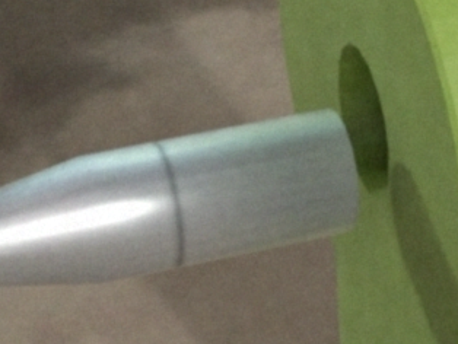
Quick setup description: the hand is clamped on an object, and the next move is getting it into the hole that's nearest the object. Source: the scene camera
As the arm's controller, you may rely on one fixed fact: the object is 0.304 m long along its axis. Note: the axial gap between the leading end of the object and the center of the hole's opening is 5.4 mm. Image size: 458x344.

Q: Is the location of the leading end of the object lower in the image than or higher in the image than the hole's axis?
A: lower
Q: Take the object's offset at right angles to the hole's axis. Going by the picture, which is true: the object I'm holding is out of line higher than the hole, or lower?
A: lower
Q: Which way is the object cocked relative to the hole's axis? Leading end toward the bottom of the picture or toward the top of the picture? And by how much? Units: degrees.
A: 1° down
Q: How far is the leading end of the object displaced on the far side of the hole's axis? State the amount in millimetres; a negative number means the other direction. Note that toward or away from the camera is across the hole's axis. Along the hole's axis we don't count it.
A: -4.8
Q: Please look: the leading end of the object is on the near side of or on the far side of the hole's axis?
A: near side
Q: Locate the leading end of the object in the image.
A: (340, 169)
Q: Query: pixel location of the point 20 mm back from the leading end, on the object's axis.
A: (174, 207)
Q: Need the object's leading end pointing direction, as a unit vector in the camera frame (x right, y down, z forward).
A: [0.95, -0.21, 0.24]
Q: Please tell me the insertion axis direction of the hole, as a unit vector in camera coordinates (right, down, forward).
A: [0.95, -0.22, 0.23]
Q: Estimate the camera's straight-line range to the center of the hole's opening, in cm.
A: 22.4 cm
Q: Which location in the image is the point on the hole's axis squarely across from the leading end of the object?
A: (320, 131)
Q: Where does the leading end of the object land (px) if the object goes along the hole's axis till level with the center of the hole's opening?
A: (384, 159)
